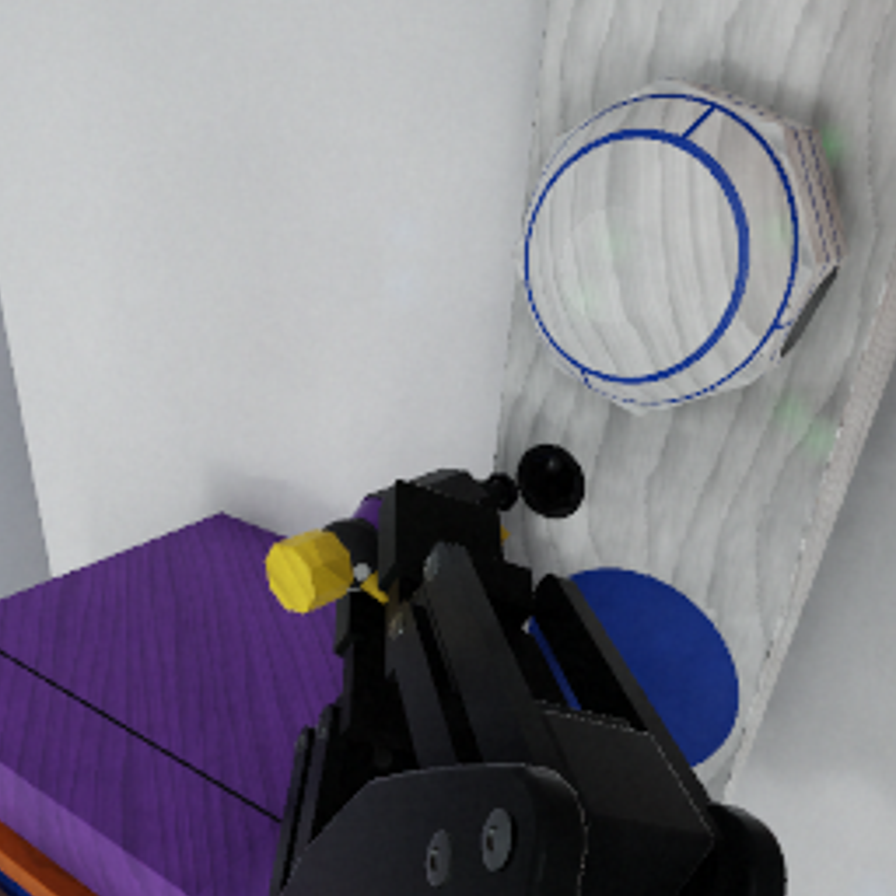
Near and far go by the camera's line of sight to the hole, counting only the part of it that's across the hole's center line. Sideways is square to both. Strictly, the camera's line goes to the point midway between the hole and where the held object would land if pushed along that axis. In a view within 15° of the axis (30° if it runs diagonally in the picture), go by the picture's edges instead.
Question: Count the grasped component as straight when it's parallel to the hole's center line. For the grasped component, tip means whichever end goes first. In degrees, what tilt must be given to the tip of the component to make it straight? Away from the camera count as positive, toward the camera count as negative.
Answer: +5.3°
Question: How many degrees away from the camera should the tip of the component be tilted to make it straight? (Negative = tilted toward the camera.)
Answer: 5.3°
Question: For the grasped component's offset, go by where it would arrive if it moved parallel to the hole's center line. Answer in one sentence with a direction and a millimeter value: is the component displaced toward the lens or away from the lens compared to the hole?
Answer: It is displaced 7.7 mm away from the lens.
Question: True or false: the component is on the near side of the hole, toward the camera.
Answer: False
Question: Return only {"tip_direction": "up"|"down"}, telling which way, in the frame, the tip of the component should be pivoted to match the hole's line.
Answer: {"tip_direction": "up"}
